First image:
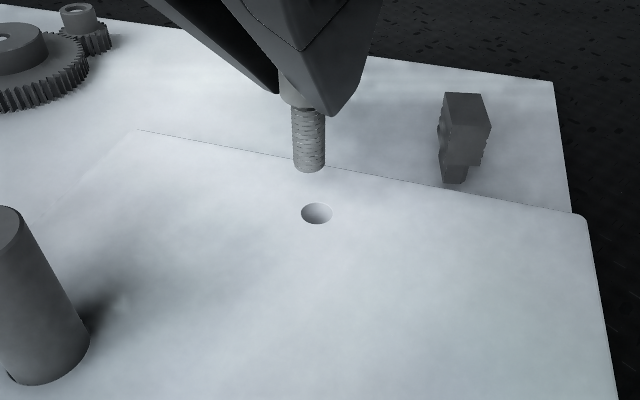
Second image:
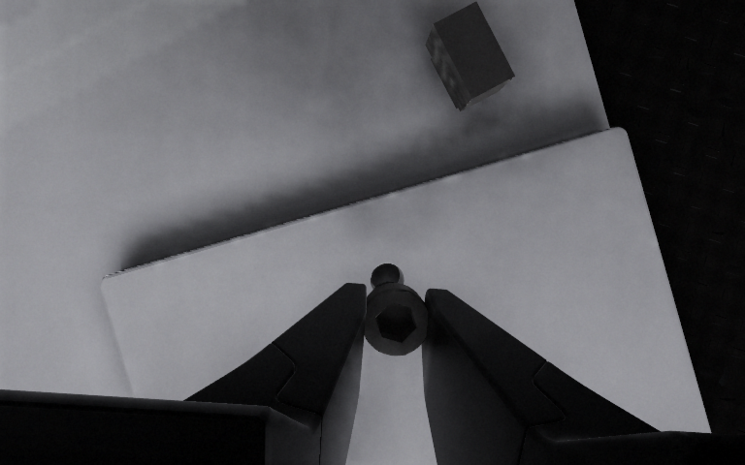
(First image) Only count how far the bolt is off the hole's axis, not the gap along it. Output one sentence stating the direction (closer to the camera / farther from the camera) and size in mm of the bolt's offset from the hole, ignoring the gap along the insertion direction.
The bolt is 1.5 mm closer to the camera.
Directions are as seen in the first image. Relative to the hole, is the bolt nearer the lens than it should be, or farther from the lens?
Nearer
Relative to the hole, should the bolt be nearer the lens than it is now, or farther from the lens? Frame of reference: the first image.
Farther
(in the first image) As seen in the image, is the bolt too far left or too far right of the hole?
Too far left
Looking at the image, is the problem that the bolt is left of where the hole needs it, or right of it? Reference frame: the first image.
It's left of it.
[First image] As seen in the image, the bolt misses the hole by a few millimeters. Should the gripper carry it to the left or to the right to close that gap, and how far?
To the right, 2.2 mm
